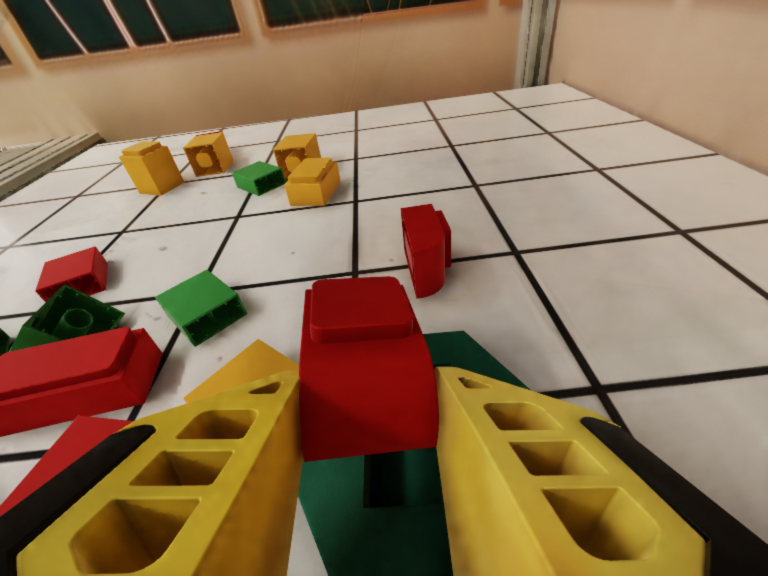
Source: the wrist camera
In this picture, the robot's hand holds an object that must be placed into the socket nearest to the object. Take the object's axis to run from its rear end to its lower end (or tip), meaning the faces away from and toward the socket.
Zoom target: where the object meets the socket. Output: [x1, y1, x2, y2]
[200, 230, 520, 550]
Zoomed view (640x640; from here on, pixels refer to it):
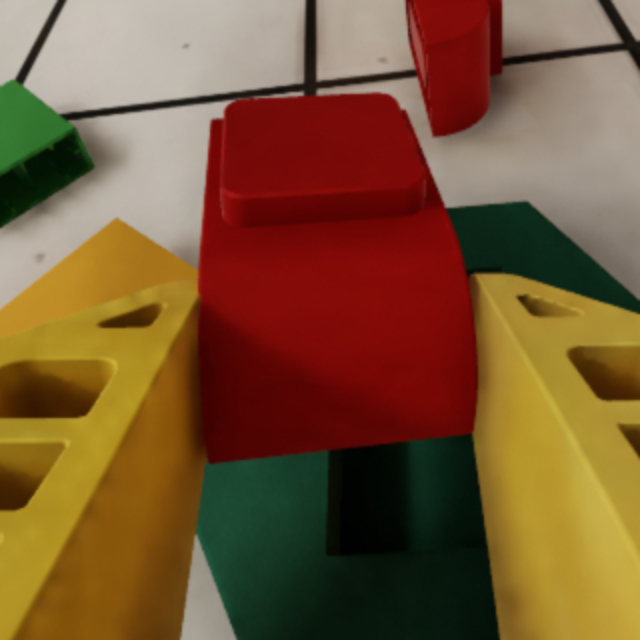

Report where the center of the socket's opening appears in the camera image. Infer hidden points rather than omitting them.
(427, 390)

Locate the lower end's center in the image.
(325, 306)

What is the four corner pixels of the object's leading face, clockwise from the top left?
(219, 216), (401, 204), (474, 433), (207, 464)

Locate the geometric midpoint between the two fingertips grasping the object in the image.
(337, 306)

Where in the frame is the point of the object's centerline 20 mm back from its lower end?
(323, 193)

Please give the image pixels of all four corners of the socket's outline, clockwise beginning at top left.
(333, 280), (503, 266), (558, 542), (325, 556)

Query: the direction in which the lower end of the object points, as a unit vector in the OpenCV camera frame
[-0.02, 0.88, 0.48]

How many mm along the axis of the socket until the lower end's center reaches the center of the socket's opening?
25.3 mm

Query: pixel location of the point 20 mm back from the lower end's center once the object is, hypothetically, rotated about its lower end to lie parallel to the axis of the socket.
(301, 213)

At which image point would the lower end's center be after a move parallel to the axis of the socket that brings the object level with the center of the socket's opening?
(347, 397)

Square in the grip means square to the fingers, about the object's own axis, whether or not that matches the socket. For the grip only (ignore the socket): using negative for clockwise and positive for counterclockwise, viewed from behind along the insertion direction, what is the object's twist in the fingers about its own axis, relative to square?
6°

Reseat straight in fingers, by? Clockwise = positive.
+6°

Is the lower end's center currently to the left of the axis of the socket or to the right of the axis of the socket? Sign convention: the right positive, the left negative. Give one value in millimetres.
-13.4

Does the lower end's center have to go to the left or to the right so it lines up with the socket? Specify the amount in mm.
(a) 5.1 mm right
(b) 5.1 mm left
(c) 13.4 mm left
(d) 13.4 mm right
d

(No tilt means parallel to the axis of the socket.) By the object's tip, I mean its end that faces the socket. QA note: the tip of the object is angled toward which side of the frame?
Left

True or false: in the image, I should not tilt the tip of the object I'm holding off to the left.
True

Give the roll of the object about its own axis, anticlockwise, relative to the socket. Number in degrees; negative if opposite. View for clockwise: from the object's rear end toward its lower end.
+8

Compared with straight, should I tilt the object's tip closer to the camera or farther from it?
Farther from the camera.

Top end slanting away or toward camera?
away

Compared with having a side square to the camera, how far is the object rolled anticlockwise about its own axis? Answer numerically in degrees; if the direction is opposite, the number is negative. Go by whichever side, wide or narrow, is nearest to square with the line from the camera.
+5

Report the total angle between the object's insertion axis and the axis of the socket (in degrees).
13 degrees
